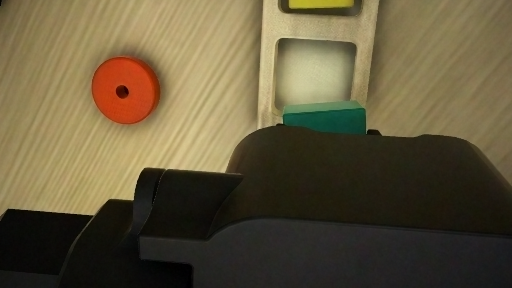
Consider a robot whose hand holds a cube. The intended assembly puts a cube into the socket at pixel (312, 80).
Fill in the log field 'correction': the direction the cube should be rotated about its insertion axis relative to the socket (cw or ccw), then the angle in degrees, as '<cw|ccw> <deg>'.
cw 8

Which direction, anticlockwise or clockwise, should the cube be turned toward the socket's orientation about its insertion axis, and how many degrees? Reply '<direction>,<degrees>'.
clockwise,8

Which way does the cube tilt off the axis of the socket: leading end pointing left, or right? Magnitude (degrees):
5° left

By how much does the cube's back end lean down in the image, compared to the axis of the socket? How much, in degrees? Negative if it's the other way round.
-3

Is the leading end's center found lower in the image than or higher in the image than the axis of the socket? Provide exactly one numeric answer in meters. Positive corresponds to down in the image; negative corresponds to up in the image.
0.023
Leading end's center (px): (322, 136)
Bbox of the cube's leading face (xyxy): [283, 99, 360, 171]
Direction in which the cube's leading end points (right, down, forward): [0.08, -0.23, 0.97]

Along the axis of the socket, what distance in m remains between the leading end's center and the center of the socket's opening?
Hard to tell when looking along the axis: probably 0.016 to 0.040 m. A look from the side would help.
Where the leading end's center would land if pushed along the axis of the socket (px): (323, 125)
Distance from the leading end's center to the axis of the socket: 0.024 m
